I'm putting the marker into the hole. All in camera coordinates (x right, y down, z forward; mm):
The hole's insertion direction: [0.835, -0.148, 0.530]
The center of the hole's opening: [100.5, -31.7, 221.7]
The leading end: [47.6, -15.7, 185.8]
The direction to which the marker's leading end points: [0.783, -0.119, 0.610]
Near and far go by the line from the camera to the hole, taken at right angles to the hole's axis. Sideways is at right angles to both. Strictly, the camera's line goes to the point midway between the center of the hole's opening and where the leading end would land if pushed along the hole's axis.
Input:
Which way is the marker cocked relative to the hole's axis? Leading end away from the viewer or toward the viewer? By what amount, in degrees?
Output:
Away, 5 deg

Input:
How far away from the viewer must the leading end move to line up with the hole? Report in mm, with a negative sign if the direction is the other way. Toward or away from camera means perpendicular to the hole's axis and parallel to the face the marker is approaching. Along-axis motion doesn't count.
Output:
1.9

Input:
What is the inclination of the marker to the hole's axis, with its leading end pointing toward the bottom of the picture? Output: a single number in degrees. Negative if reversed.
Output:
2

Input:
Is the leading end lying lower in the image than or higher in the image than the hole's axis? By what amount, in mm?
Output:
Lower, 6.4 mm
